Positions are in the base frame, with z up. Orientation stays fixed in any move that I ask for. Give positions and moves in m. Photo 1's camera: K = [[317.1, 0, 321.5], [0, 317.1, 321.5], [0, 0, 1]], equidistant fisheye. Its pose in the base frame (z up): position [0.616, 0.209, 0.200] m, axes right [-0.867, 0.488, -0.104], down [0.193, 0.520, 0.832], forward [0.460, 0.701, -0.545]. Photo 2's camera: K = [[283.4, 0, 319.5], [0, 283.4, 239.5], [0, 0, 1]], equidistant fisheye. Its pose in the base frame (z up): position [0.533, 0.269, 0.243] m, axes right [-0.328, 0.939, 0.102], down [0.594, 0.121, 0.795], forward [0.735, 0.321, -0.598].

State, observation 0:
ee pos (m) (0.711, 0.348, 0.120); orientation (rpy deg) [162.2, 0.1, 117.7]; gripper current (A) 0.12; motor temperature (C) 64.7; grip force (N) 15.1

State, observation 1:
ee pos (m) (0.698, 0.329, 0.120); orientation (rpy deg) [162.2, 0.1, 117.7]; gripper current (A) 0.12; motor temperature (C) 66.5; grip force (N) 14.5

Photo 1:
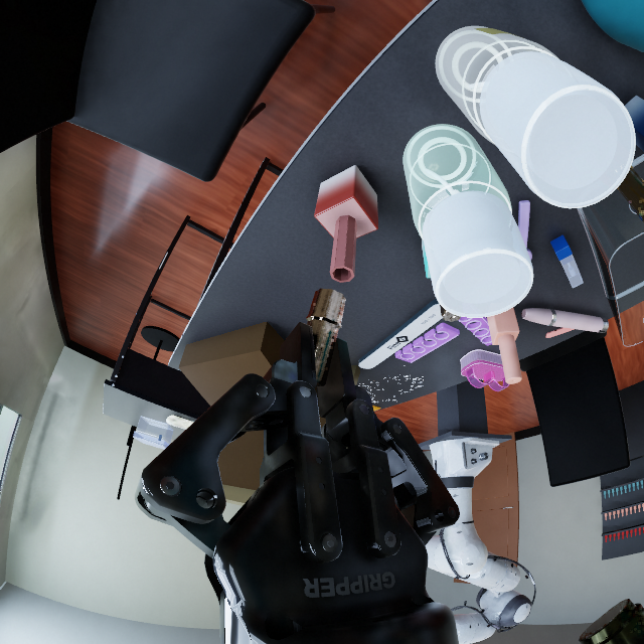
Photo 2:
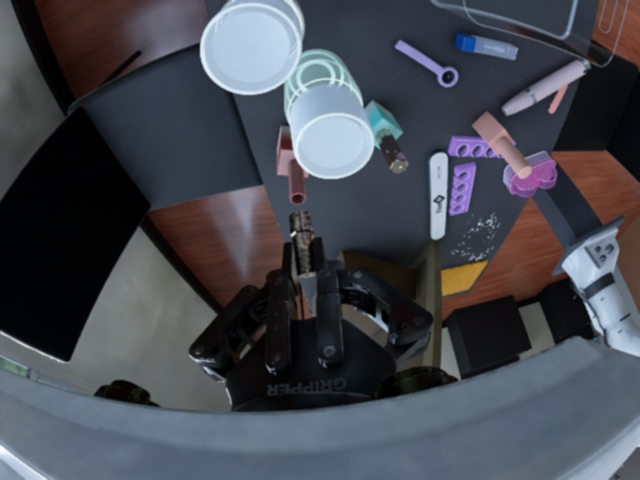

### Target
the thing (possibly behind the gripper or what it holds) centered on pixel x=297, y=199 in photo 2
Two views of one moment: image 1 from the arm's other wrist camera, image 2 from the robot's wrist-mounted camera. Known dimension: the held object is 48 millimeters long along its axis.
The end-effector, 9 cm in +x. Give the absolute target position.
(0.788, 0.329, 0.120)
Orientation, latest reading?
[162.2, 0.1, 117.7]
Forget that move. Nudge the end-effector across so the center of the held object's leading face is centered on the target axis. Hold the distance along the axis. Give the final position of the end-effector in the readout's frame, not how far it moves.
(0.690, 0.326, 0.120)
